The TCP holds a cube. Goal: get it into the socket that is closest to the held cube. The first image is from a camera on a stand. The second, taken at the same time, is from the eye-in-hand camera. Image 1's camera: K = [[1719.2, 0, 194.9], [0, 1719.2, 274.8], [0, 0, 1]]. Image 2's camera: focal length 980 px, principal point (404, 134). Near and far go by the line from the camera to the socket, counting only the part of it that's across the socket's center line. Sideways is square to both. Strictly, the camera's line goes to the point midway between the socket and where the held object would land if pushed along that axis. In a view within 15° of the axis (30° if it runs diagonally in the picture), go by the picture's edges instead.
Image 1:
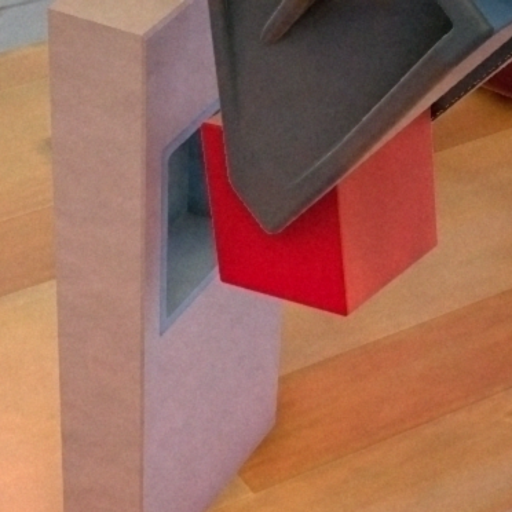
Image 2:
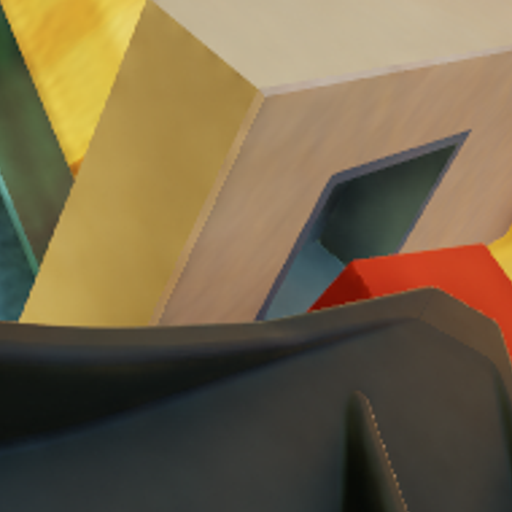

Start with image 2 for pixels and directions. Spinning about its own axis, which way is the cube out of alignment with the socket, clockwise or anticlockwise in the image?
It's out clockwise.

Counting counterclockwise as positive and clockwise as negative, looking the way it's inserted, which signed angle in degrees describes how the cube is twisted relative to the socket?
-2°

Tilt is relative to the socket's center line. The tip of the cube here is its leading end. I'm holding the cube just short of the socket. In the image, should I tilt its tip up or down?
Down

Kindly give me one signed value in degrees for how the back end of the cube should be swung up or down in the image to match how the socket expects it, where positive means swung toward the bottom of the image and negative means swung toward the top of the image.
-14°

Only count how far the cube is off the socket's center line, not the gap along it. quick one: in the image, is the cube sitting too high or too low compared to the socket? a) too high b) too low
b

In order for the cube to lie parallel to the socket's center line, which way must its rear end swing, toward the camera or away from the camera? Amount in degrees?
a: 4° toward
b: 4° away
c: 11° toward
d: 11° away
b

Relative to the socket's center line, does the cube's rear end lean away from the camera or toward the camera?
toward

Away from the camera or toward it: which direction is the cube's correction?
Away from the camera.

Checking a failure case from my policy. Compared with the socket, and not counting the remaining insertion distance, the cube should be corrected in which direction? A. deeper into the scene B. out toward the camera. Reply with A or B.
A
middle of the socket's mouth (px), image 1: (211, 196)
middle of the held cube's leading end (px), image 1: (258, 172)
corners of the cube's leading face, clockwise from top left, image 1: (198, 122), (298, 62), (312, 216), (218, 282)
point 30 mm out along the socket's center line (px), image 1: (359, 244)
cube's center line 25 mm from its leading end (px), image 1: (374, 200)
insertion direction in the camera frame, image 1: [-0.87, -0.31, 0.38]
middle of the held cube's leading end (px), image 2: (365, 310)
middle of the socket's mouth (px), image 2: (356, 244)
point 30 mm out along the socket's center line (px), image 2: (503, 371)
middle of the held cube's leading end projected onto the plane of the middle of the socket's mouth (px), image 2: (317, 267)
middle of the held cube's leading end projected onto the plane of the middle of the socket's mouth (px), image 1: (209, 156)

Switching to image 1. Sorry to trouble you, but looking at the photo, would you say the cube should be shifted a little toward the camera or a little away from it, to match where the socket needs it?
away
